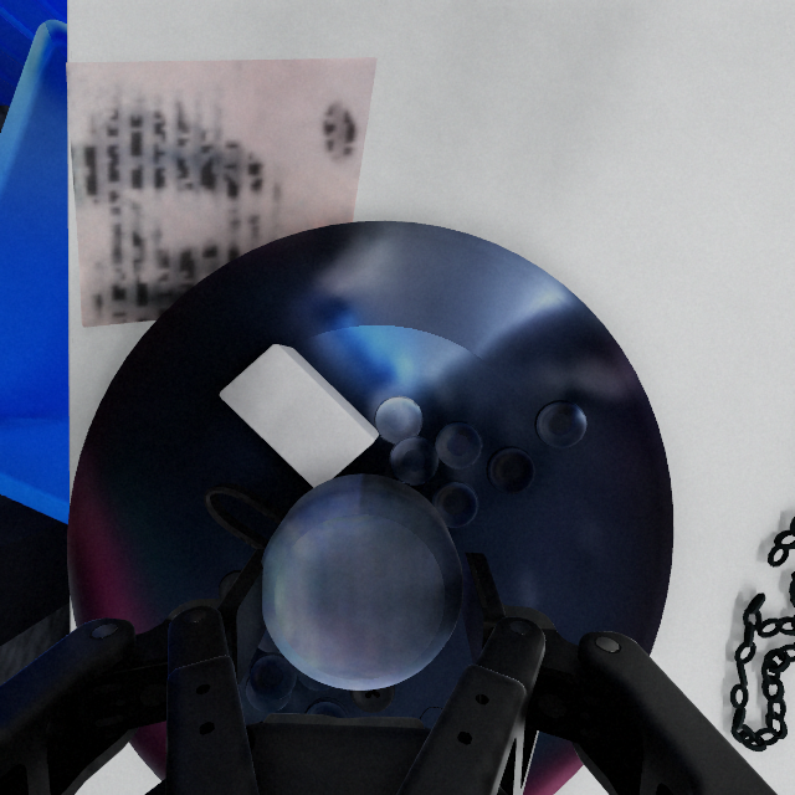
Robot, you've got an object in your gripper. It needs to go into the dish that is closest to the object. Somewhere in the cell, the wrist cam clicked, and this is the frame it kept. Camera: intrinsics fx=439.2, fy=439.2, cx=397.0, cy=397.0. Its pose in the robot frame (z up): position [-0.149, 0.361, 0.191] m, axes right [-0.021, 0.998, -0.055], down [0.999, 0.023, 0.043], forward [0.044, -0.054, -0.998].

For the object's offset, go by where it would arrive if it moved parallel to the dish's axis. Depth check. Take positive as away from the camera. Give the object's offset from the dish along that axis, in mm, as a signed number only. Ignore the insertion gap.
-2.7
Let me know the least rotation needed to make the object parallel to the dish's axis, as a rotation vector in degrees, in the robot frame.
[3, -1, 0]
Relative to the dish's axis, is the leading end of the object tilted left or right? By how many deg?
Left, 3 degrees
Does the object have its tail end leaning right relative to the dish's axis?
Yes
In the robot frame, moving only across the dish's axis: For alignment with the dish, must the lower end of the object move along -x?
No
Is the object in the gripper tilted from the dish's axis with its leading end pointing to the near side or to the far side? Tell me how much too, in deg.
0 degrees
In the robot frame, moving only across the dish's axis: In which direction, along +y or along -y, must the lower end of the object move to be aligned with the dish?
-y
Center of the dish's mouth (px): [361, 554]
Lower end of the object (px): [363, 563]
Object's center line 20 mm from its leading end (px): [358, 591]
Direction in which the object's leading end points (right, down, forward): [0.00, -0.06, 1.00]
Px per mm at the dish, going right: 2.6
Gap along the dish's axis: 1.27 cm
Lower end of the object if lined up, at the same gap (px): [356, 568]
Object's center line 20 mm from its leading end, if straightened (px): [354, 589]
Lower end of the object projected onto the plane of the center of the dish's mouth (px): [367, 549]
